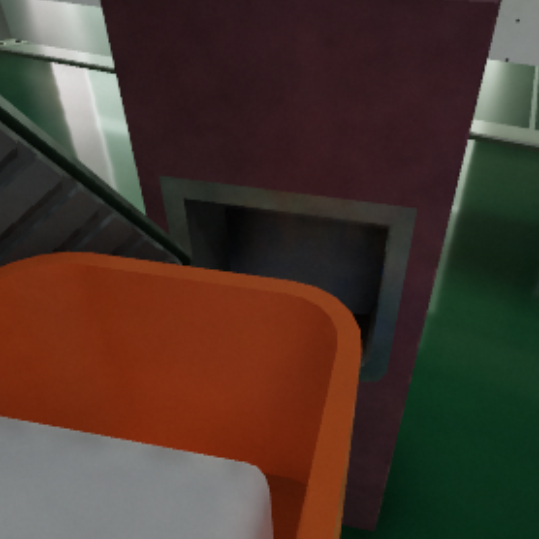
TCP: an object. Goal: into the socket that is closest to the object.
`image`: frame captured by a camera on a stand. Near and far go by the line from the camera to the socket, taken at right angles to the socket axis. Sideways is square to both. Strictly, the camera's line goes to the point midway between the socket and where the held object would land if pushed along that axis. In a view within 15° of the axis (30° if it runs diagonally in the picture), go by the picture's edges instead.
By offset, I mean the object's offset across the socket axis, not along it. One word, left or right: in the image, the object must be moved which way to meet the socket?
right
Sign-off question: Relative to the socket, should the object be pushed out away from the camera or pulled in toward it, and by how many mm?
Out away from the camera, 10.0 mm
